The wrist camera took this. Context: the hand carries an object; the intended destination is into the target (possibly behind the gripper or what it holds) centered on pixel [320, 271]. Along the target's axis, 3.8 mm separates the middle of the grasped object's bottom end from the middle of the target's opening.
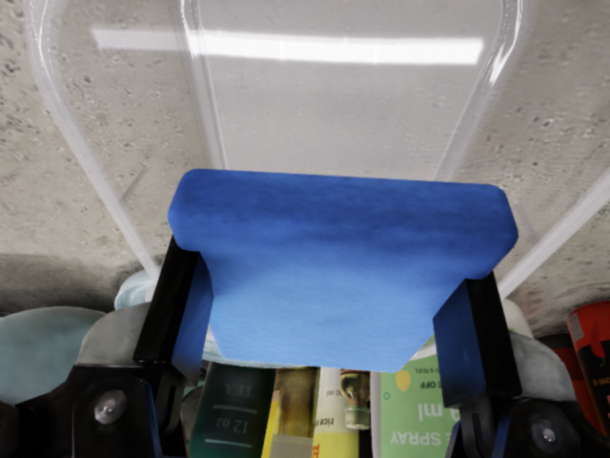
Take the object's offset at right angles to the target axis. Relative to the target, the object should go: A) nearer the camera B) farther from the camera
B
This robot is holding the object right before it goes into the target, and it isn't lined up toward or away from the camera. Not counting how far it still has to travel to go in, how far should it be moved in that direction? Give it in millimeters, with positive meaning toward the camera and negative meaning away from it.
-6.2 mm
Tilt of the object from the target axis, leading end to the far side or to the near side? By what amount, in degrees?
1 degree to the far side
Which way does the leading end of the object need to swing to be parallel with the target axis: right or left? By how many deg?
1 degree right
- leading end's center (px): (321, 272)
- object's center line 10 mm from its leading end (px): (319, 301)
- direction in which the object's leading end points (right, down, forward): [0.08, -0.79, 0.61]
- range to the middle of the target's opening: 12.2 cm
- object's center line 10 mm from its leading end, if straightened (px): (318, 301)
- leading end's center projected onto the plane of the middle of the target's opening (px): (322, 261)
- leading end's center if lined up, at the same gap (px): (319, 281)
